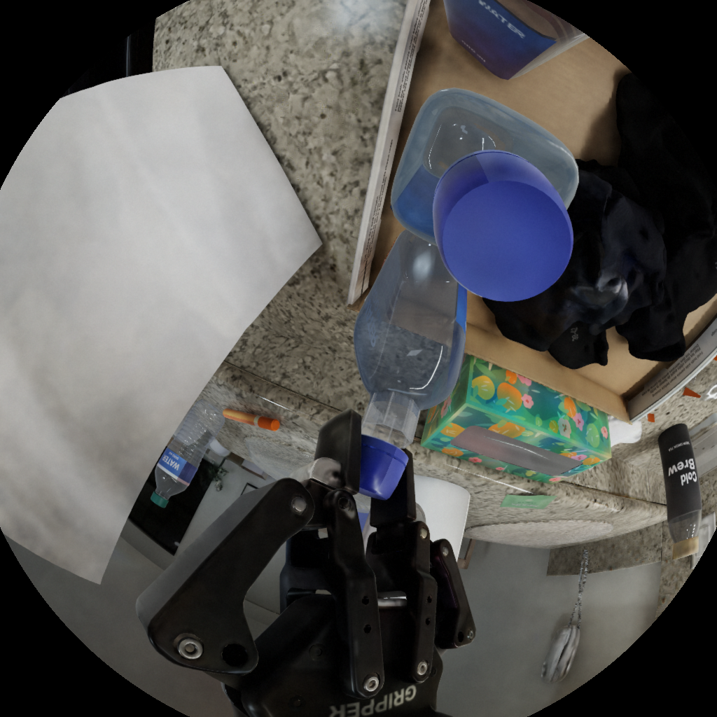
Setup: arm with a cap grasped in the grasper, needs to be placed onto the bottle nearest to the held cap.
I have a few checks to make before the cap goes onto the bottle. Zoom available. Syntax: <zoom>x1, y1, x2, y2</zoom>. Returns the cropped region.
<zoom>330, 390, 430, 490</zoom>
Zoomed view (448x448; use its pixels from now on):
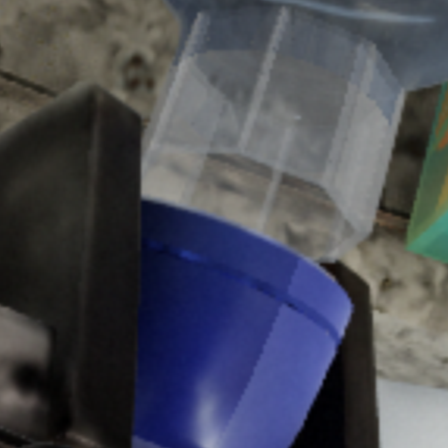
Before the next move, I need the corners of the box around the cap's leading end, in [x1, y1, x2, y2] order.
[65, 184, 354, 314]
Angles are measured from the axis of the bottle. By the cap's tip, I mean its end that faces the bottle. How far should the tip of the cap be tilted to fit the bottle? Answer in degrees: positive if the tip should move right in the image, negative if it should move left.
-2°
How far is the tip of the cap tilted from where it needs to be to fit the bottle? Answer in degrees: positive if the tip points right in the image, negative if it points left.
+2°
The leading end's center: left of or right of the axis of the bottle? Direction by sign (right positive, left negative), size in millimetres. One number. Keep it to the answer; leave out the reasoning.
-2
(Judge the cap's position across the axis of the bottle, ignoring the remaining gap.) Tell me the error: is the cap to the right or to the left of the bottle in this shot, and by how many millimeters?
To the left, 2 millimeters
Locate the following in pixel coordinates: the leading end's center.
(207, 255)
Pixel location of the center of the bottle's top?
(246, 207)
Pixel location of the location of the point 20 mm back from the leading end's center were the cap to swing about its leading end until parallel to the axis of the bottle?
(144, 433)
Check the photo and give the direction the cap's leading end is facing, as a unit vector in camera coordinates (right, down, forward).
[0.37, -0.78, 0.52]
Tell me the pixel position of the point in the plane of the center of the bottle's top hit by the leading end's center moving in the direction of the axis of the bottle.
(223, 206)
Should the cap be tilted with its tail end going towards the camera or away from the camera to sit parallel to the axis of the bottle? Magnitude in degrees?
towards, 6°
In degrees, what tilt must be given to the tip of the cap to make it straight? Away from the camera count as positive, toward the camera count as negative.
+6°
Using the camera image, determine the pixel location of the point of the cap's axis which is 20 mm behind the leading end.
(136, 434)
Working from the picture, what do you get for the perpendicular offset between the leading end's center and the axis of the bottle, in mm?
3 mm
